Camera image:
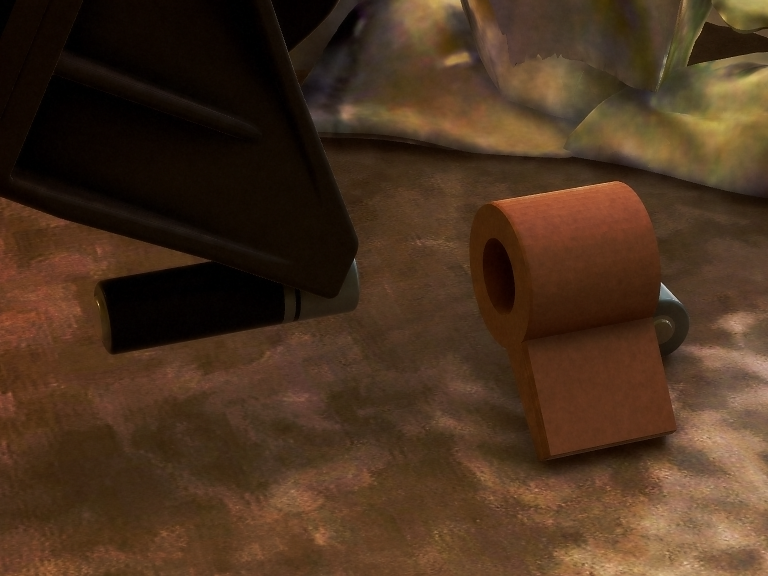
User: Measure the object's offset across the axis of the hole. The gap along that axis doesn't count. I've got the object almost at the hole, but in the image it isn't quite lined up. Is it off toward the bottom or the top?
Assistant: top
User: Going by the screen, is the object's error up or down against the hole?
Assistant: The error is up on the screen.
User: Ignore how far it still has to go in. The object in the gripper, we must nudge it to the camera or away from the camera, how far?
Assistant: To the camera, 1.3 mm.
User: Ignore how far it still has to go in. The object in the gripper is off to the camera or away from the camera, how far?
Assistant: Away from the camera, 1.3 mm.
